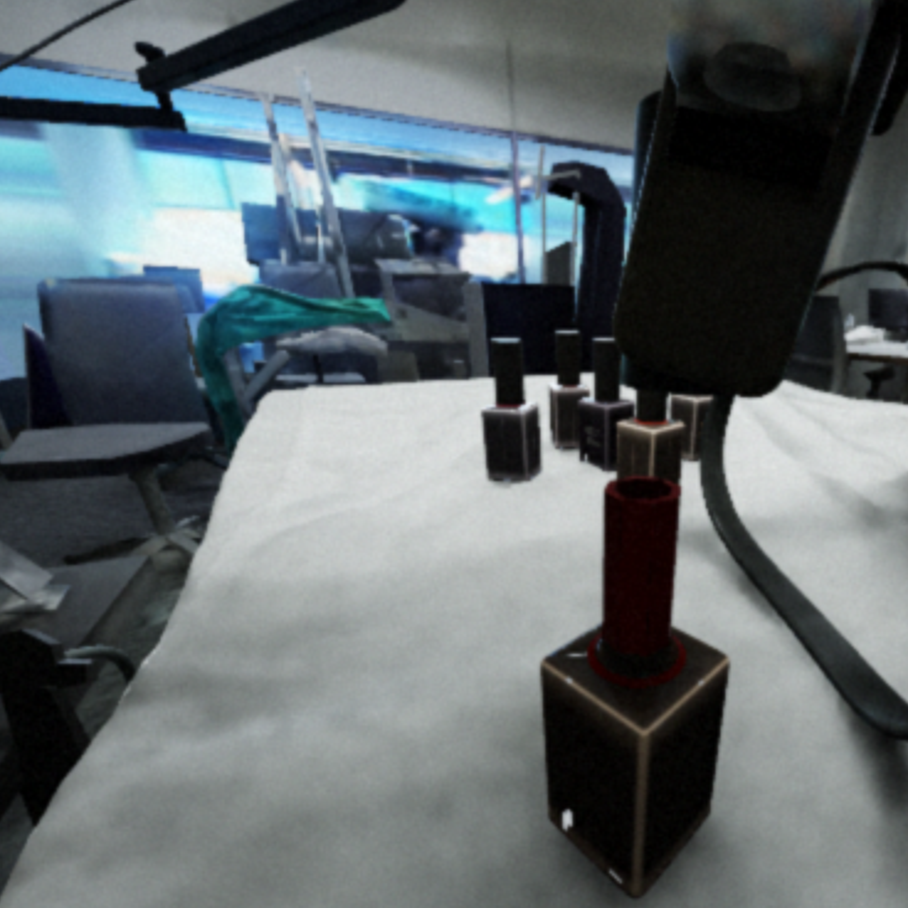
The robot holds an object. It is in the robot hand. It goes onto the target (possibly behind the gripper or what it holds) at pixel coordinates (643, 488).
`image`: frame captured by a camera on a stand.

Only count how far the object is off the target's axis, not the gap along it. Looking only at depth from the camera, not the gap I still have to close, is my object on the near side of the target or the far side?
It's on the far side.

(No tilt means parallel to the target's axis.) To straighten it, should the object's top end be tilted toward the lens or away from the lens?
Toward the lens, 3 degrees.

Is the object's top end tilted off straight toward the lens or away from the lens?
Away from the lens, 3 degrees.

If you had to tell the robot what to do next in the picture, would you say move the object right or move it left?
I'd say move it left.

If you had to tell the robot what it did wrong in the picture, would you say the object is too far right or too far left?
I'd say it's too far right.
